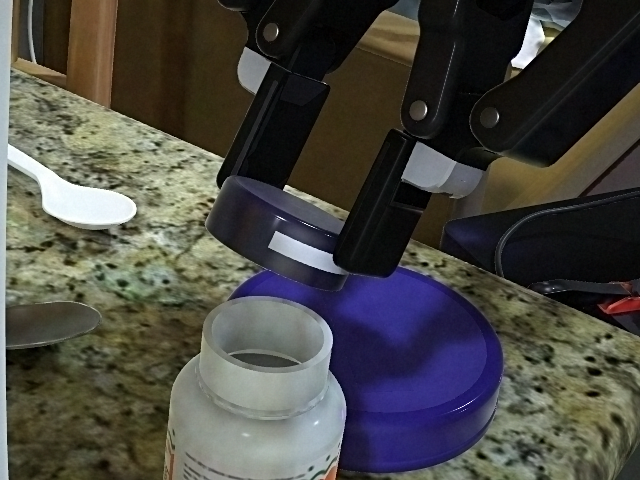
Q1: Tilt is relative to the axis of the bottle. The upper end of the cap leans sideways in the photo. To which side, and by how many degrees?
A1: Right, 18°
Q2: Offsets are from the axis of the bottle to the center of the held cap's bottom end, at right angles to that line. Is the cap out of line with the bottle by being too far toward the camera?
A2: Yes
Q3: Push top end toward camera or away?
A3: toward
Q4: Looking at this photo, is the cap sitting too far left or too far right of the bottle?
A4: It's sitting too far left.
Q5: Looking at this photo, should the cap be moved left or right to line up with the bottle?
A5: It should be moved right.
